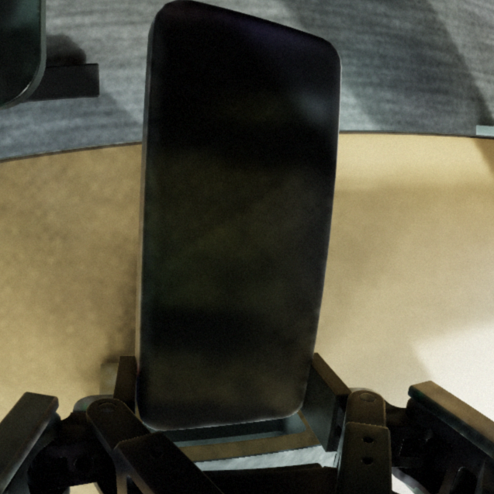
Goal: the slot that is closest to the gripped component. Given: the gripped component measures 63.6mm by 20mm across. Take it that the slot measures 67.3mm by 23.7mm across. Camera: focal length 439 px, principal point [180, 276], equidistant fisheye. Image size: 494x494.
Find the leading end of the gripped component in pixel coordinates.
[218, 413]
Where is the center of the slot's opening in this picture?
[224, 424]
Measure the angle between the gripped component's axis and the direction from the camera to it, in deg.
53°
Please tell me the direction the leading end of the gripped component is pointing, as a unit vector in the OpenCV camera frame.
[-0.04, 0.94, 0.33]
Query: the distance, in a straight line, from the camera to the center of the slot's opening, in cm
18.7 cm
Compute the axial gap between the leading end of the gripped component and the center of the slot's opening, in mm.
12.3 mm
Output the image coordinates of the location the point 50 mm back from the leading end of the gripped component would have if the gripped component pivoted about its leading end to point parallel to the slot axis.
[225, 293]
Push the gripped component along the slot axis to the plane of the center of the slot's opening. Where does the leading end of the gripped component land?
[216, 437]
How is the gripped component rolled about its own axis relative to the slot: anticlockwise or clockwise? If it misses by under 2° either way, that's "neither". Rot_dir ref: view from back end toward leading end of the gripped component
neither
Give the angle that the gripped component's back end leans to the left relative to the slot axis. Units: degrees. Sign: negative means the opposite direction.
-1
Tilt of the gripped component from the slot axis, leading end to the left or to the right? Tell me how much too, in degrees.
Left, 1°
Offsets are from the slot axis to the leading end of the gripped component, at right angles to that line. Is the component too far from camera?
No
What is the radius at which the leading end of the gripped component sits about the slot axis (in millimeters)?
9.4 mm
